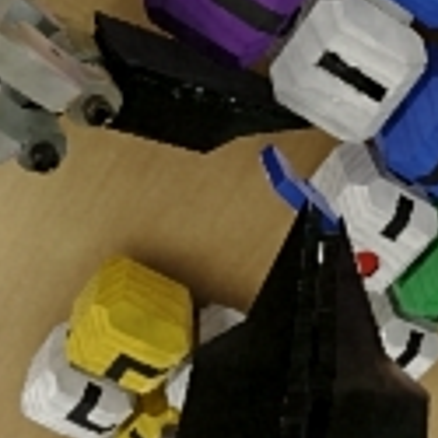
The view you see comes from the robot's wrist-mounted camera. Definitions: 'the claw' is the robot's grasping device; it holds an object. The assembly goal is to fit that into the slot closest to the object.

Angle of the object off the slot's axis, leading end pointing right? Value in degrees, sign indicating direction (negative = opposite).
-6
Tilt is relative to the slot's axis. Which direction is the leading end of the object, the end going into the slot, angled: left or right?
left
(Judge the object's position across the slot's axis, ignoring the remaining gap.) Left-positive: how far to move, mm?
-19 mm
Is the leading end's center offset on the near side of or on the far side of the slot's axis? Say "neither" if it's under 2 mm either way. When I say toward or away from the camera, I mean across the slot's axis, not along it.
Far side
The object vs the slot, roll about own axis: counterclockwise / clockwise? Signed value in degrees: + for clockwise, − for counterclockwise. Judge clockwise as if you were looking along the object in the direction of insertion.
+13
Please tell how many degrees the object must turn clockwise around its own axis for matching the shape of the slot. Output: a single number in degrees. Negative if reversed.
-13
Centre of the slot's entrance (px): (353, 78)
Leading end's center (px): (289, 170)
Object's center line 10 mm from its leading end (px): (298, 188)
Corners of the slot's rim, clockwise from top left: (327, 50), (389, 90), (378, 104), (316, 65)
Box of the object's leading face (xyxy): [260, 142, 318, 197]
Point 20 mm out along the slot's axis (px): (375, 117)
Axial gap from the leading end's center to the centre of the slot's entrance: 10 mm
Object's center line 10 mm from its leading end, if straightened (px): (295, 196)
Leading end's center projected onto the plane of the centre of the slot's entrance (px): (284, 147)
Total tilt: 10°
